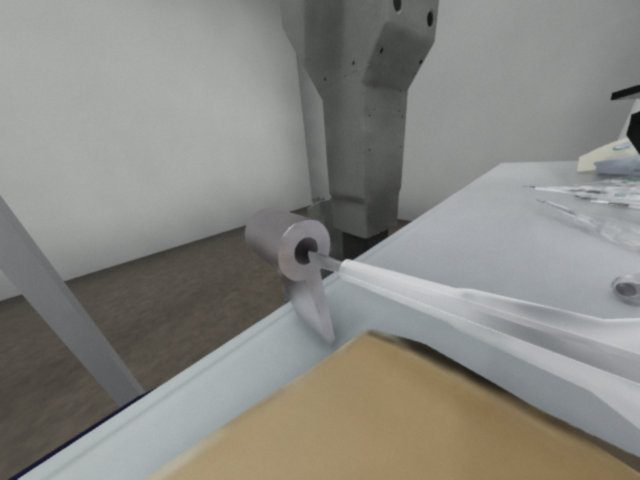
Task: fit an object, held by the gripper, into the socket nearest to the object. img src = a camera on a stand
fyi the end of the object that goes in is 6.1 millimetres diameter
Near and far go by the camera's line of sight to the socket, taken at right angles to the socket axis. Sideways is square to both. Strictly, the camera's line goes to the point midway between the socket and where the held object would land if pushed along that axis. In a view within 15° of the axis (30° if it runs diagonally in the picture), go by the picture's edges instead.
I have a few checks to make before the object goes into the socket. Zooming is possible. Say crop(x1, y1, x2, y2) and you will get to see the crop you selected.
crop(230, 180, 400, 350)
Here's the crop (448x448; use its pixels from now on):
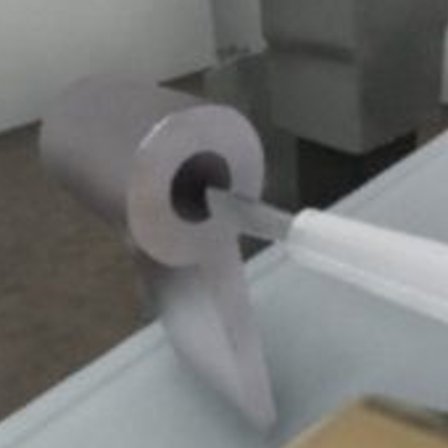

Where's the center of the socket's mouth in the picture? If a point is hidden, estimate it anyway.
(202, 187)

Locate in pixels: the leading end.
(210, 202)

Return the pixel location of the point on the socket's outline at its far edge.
(226, 200)

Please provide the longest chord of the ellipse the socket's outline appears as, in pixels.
76

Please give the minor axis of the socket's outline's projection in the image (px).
57

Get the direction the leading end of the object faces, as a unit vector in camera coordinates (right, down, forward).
[-0.65, -0.14, 0.75]

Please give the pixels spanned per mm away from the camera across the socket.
4.7

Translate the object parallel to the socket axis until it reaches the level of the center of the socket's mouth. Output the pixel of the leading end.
(158, 174)

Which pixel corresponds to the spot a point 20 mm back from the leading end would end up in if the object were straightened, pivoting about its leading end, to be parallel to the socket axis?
(327, 264)

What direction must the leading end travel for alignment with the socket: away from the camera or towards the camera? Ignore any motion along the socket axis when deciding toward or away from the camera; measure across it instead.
Away

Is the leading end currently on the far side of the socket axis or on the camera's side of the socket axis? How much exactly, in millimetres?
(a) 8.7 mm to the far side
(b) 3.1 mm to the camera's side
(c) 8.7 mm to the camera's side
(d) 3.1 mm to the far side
c

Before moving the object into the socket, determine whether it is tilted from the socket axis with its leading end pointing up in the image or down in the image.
Down

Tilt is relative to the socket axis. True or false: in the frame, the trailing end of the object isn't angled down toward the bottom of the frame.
True
